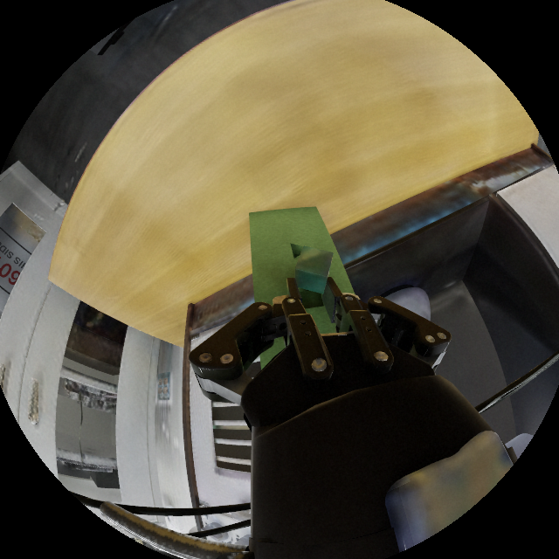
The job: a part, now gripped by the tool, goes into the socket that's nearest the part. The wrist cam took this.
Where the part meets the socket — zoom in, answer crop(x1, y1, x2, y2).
crop(260, 230, 360, 330)
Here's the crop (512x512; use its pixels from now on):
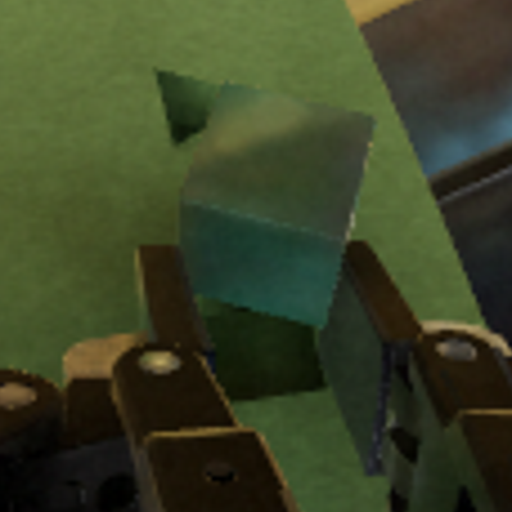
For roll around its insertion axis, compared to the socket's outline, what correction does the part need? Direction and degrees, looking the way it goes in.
Counterclockwise 28°
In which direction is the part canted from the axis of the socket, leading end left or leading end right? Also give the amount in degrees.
1° right
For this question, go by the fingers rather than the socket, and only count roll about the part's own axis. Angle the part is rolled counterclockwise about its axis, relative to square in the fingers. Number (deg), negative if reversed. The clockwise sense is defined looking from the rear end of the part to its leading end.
-22
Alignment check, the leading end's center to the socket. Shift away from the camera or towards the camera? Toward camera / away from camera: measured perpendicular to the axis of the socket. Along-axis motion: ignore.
towards
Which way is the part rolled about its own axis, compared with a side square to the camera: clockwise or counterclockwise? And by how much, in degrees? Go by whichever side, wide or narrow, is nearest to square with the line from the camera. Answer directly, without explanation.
8° clockwise
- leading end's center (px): (269, 249)
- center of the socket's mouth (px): (258, 330)
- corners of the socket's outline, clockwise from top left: (168, 278), (313, 259), (352, 385), (196, 408)
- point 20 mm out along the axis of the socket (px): (269, 264)
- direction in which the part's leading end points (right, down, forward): [0.06, 0.56, 0.83]
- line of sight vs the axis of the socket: 33°
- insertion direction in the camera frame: [0.03, 0.60, 0.80]
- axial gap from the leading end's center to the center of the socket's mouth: 16.4 mm
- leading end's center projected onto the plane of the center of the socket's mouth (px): (260, 303)
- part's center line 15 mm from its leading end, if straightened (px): (278, 192)
